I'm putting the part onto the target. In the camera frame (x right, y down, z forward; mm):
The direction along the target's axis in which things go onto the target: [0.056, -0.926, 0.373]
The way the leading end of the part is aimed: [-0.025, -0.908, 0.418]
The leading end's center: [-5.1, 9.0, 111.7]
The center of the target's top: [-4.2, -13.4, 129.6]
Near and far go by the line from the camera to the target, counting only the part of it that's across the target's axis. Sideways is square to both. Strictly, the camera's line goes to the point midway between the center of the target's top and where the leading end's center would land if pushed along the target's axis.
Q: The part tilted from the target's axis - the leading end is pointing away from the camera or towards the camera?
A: away

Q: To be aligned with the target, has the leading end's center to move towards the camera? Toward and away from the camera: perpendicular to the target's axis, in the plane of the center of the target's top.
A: no

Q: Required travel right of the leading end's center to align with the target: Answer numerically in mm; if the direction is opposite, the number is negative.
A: 0

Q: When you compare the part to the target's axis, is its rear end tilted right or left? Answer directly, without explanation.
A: right
